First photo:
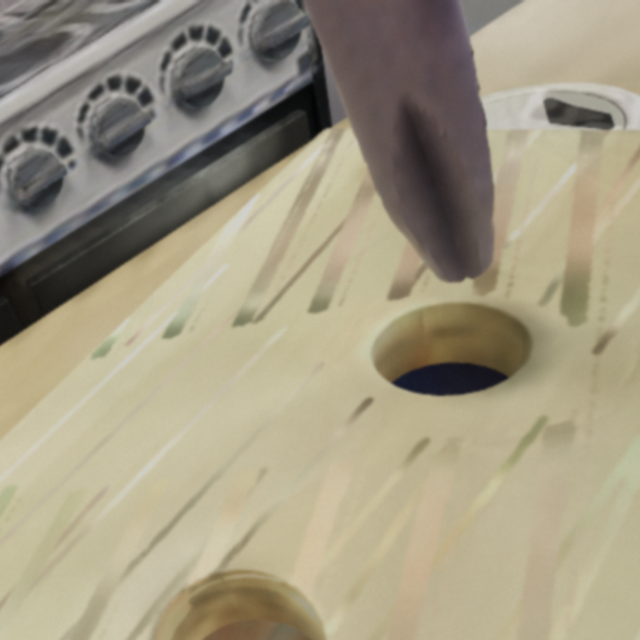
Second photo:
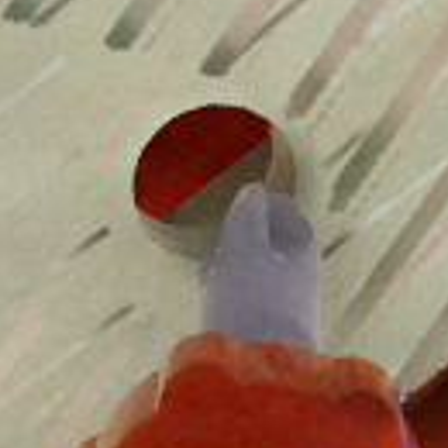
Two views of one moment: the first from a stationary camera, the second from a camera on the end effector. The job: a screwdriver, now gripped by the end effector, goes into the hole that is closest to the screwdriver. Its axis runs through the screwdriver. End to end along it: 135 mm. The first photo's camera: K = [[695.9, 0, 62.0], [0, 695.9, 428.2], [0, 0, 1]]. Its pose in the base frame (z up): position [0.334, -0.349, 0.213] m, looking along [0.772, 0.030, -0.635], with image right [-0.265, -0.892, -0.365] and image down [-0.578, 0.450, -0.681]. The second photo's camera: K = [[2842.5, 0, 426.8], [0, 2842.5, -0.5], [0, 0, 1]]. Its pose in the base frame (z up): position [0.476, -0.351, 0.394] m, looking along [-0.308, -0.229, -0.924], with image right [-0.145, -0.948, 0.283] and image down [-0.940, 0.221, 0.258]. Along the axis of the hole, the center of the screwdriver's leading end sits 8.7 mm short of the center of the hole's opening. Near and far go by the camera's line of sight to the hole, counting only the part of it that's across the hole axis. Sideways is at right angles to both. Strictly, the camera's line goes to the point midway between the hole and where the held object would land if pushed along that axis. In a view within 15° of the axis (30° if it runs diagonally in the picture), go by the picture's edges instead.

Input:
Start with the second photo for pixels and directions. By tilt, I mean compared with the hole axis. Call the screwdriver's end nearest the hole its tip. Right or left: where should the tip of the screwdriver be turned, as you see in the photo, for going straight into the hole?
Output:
left
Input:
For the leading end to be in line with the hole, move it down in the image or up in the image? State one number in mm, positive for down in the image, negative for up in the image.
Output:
1
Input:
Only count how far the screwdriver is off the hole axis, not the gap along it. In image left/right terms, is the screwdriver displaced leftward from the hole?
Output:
No
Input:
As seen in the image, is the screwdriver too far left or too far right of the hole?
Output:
Too far right
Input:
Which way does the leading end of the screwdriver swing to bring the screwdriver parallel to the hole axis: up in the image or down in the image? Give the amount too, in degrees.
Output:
0.9° down
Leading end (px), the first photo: [465, 268]
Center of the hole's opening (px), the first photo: [447, 346]
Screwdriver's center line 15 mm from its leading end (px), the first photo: [427, 145]
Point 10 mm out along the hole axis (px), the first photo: [445, 268]
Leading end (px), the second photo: [260, 207]
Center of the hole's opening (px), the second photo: [214, 183]
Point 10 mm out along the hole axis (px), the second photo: [239, 220]
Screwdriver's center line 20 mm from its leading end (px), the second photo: [260, 295]
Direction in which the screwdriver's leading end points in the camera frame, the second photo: [-0.05, -0.28, 0.96]
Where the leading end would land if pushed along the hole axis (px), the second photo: [238, 175]
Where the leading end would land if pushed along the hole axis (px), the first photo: [465, 335]
